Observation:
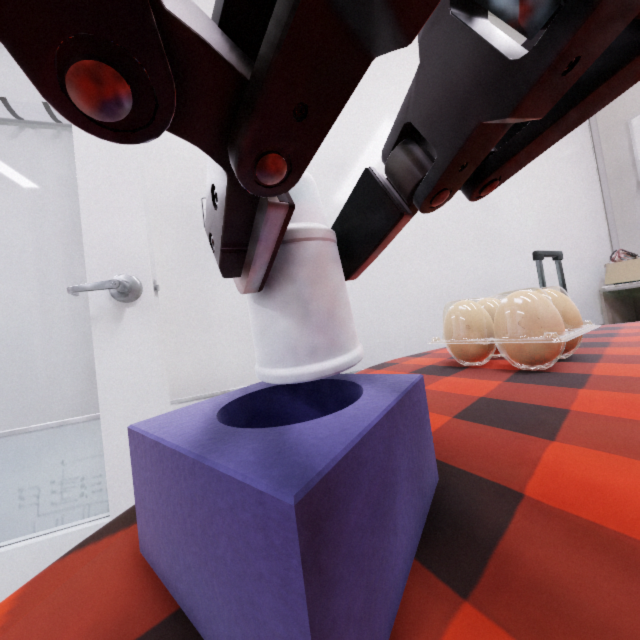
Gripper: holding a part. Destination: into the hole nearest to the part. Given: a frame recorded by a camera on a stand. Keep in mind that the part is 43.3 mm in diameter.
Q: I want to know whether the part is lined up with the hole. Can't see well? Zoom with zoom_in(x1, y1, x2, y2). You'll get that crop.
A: zoom_in(140, 240, 450, 550)
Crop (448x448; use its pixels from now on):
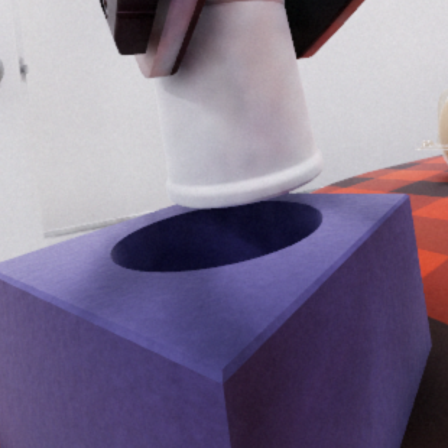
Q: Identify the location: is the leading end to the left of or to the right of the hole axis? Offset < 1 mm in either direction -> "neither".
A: right
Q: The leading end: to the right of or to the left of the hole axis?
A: right
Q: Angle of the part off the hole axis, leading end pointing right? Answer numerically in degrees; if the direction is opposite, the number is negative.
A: 3
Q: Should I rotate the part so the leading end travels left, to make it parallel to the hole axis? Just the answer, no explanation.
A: yes
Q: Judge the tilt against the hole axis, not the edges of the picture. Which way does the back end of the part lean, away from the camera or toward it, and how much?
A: Toward the camera, 8 degrees.
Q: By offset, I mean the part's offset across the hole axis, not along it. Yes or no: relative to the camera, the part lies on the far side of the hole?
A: Yes
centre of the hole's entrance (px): (220, 226)
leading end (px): (246, 177)
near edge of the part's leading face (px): (255, 204)
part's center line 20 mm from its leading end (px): (233, 107)
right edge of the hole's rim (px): (319, 210)
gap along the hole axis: 0.75 cm
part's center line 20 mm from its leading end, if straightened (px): (237, 106)
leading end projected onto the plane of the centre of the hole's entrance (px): (250, 204)
